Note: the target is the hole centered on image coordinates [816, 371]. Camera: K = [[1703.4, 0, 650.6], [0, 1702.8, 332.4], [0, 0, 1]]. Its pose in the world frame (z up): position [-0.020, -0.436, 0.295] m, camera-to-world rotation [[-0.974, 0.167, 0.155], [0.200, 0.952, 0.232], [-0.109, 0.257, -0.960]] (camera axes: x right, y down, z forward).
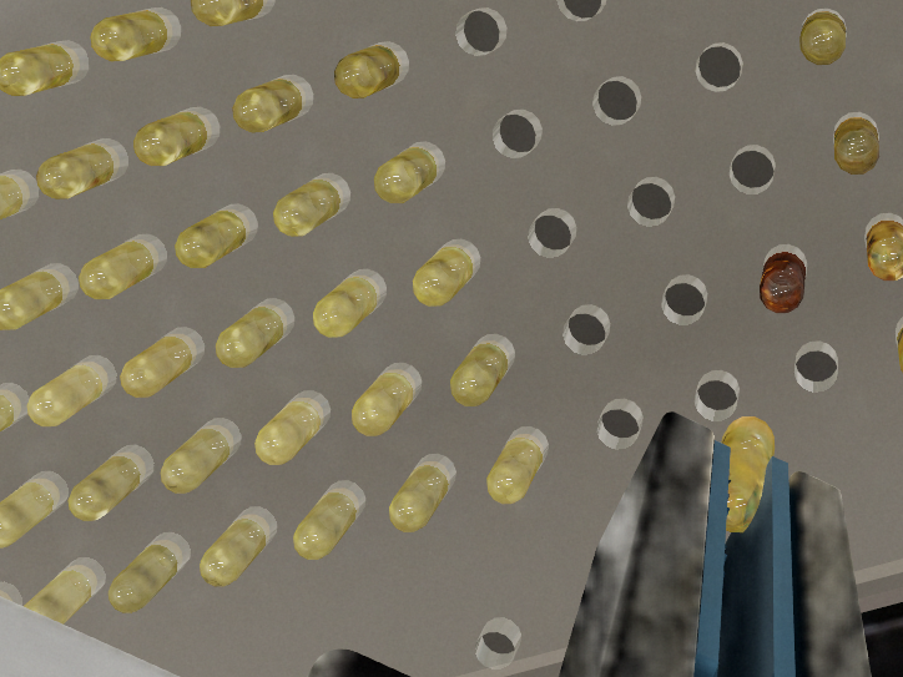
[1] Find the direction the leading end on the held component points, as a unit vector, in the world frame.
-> [-0.08, -0.20, -0.98]

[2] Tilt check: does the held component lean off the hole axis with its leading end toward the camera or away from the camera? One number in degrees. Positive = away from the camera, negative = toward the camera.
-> -12.2

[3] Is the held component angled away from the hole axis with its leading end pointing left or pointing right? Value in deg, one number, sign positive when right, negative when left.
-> +1.4

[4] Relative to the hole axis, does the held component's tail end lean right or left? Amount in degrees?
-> Left, 1.4 degrees

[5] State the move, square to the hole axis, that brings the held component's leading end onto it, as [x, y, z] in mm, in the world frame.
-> [-5.4, 8.4, 0.0]

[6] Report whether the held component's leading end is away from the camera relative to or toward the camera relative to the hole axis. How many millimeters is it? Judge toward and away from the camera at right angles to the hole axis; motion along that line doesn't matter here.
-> Toward, 6.5 mm

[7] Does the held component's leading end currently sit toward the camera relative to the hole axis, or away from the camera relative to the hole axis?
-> Toward

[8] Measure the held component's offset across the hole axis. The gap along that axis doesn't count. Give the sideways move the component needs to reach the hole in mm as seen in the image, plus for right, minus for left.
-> +7.5 mm

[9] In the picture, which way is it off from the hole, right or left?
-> left

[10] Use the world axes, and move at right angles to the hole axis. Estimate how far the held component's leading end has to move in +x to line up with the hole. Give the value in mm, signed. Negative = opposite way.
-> -5.4

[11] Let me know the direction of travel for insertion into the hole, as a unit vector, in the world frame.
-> [0.00, 0.00, -1.00]
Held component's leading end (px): (751, 429)
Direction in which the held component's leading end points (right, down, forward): [0.15, -0.45, 0.88]
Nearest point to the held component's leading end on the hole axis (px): (809, 488)
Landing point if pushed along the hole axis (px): (769, 323)
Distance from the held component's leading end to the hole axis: 10.0 mm
